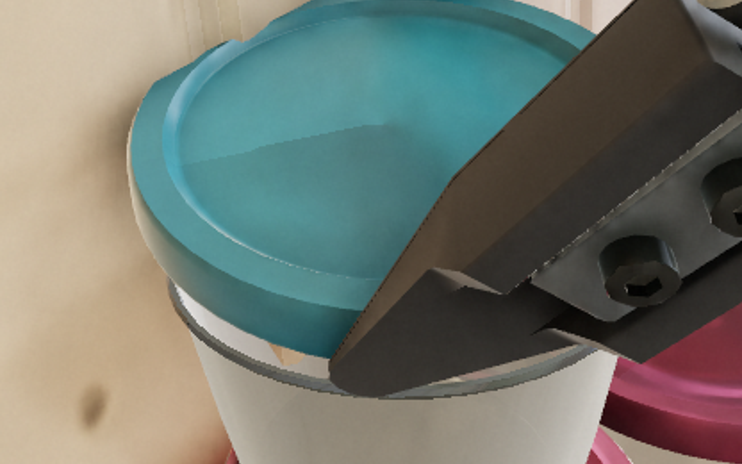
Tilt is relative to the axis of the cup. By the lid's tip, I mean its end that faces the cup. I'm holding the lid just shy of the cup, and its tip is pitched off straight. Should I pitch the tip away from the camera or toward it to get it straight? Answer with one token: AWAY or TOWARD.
TOWARD
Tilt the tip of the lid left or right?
Right
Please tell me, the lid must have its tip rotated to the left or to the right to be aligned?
To the right.
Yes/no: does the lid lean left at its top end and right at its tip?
no
